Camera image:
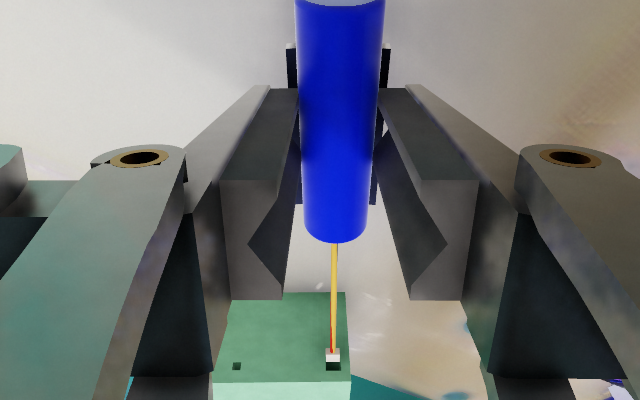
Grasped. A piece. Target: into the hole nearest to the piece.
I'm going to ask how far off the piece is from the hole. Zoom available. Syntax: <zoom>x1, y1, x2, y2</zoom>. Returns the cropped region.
<zoom>290, 300, 390, 400</zoom>
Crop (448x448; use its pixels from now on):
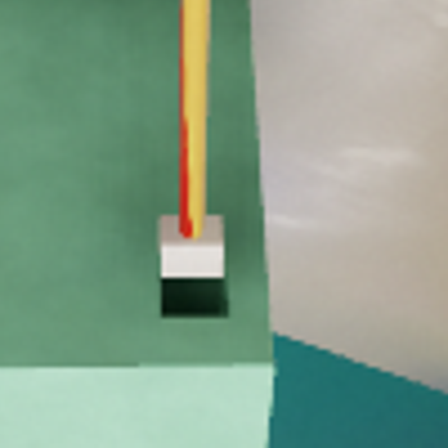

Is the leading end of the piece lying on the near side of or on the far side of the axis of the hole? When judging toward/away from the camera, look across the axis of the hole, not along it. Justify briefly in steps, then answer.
Leading end at (190, 261), hole at (194, 292)
Gap along the axis ≈ 1.5 mm
Pushed straight in, it lands at (190, 269)
Its miss has a component of 22.3 px to the far side
Scale that way ≈ 10.03 px/mm
Offset = 22.3 / 10.03 = 2.2 mm
=> Far side

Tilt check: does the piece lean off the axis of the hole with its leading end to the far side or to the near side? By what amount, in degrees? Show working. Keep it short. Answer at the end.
If it were straight, the piece would be seen about 29° from end-on
It's seen about 29° from end-on
Its back end leans 29 - 29 = 0°
=> 0°

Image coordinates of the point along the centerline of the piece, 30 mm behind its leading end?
(194, 75)

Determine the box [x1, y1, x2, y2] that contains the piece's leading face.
[160, 243, 221, 279]

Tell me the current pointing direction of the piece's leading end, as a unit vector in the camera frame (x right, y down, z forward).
[0.01, 0.75, 0.66]

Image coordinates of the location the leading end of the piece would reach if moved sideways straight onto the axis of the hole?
(194, 284)

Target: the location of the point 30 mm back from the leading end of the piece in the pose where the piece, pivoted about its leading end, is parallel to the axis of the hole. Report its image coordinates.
(199, 79)
